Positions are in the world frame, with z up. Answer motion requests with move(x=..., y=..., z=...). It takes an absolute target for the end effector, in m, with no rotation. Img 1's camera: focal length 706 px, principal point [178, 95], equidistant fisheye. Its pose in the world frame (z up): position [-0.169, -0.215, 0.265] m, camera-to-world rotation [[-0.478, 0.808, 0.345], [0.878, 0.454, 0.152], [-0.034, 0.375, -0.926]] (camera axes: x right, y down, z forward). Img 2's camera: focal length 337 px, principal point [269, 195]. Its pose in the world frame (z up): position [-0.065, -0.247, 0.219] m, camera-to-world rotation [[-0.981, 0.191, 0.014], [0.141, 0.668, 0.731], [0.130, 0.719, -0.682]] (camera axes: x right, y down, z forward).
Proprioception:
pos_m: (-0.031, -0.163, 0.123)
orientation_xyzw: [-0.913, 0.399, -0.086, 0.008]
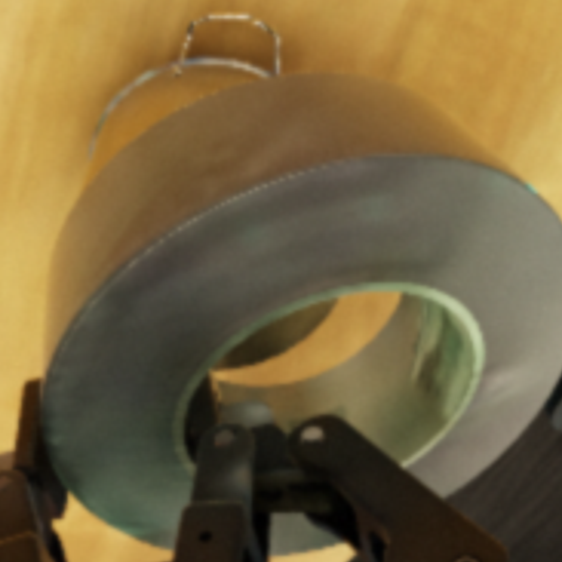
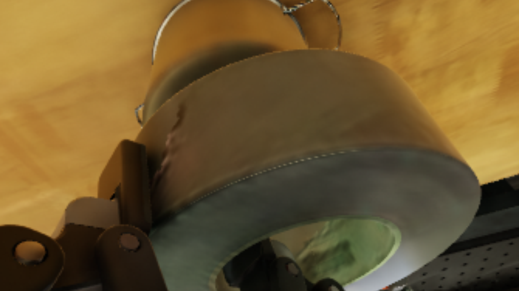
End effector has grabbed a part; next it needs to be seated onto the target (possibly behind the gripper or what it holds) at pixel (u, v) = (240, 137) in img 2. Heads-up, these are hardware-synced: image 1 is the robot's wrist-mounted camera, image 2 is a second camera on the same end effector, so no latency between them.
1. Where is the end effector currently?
(-0.031, -0.163, 0.123)
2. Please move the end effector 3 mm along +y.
move(x=-0.031, y=-0.160, z=0.123)
